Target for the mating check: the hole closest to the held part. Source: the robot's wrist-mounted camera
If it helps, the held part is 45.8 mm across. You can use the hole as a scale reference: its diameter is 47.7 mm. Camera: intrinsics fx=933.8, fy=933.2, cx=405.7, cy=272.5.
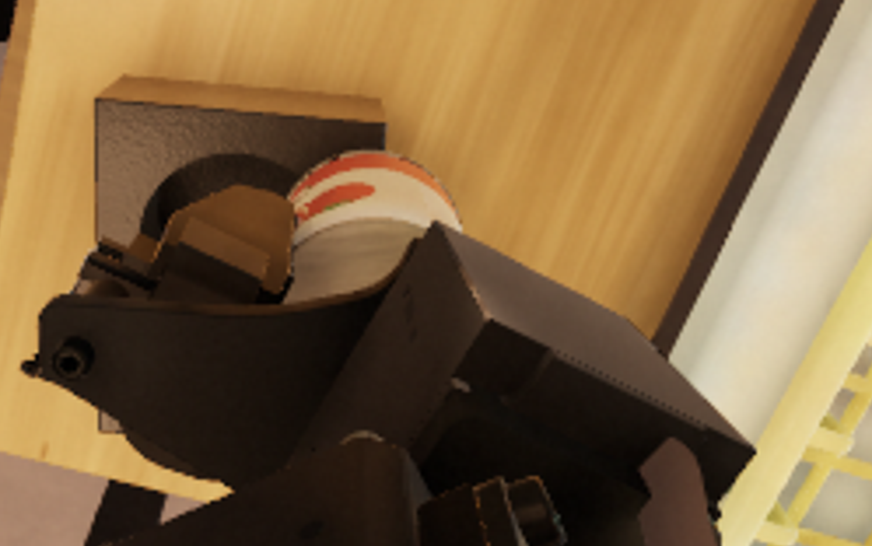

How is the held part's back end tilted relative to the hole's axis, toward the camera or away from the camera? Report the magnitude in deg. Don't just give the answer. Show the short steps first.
If it were straight, the held part would be seen about 19° from end-on
It's seen about 18° from end-on
Its back end leans 19 - 18 = 1° toward the camera, so its leading end points away from the camera
Answer: 1° toward
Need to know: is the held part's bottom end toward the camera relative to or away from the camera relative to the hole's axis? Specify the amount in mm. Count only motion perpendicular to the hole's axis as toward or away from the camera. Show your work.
Leading end at (369, 240), hole at (237, 247)
Gap along the axis ≈ 2.1 mm
Pushed straight in, it lands at (369, 237)
Its miss has a component of 20.0 px toward the camera
Scale that way ≈ 3.8 px/mm
Offset = 20.0 / 3.8 = 5.3 mm
Answer: 5.3 mm toward
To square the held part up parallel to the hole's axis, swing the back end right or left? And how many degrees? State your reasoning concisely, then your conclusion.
Leading end at (369, 240)
20 mm back along its center line: (371, 267)
If it were straight, that would be at (373, 268)
The difference has a component of 2.2 px left
At about 4.38 px/mm, that's 2.2 / 4.38 = 0.5 mm
Its back end leans asin(0.5 / 20) = 1° that way, so its leading end points right
Answer: 1° right
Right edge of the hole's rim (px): (333, 254)
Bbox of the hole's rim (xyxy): [138, 153, 333, 334]
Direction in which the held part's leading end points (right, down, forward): [-0.05, -0.35, 0.94]
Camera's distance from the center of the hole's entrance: 23.5 cm
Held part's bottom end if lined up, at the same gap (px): (236, 249)
